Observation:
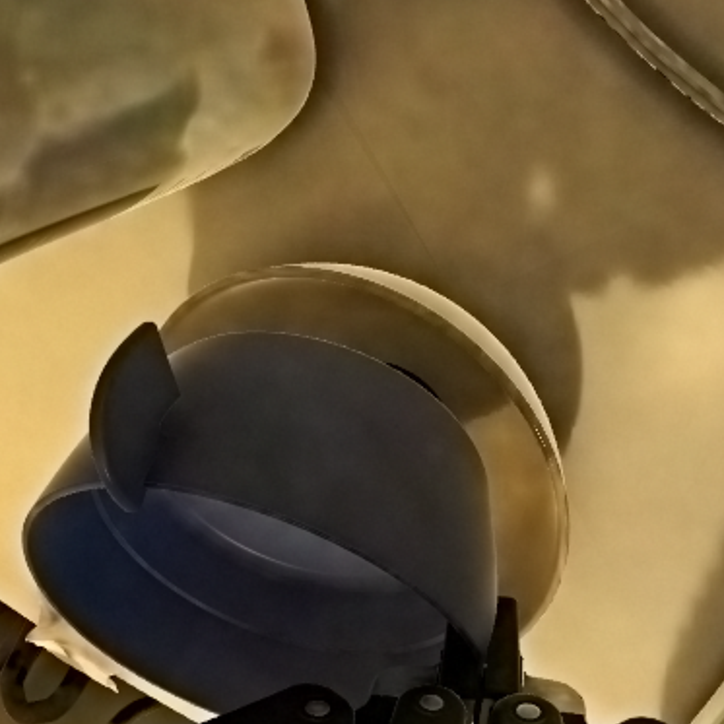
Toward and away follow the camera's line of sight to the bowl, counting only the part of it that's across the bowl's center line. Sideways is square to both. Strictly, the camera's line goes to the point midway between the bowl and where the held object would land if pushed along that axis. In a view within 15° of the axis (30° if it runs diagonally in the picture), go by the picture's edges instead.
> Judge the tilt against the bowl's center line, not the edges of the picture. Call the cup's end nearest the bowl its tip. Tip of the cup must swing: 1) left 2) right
2
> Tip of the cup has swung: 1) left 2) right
1
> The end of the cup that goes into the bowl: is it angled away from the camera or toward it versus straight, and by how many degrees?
Toward the camera, 6°
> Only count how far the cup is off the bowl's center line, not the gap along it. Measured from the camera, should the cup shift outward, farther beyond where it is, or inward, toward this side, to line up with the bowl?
Outward
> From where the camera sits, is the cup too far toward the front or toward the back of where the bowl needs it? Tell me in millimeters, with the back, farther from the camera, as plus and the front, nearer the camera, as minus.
-18.4 mm
